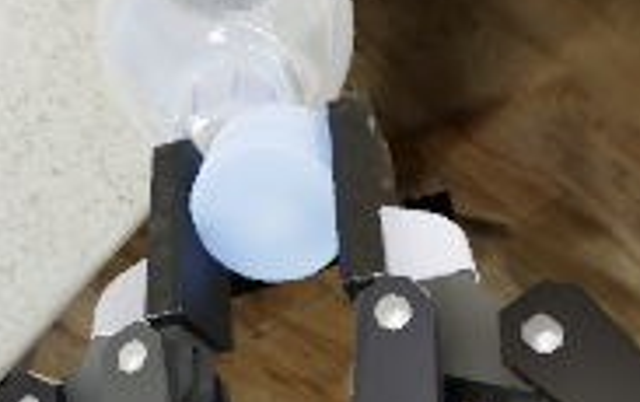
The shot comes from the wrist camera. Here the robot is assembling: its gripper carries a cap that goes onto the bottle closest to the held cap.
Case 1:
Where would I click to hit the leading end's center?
[280, 170]
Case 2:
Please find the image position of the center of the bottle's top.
[234, 146]
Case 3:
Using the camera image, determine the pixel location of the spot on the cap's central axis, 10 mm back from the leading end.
[274, 194]
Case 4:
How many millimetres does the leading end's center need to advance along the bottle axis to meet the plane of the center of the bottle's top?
7.6 mm
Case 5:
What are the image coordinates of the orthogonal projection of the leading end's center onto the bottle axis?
[235, 164]
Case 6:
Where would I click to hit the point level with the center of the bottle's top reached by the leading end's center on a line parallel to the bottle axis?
[277, 153]
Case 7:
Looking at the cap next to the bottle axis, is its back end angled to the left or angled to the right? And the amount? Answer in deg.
12° left
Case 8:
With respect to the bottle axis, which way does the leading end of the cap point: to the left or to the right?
Right
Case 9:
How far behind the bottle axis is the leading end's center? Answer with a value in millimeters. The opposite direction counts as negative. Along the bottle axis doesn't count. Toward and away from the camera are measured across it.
+2.9
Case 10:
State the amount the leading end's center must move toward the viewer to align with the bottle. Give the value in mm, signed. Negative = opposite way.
+2.9
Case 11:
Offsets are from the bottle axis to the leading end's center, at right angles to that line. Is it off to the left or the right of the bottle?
right
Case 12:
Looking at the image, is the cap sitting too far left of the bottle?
No
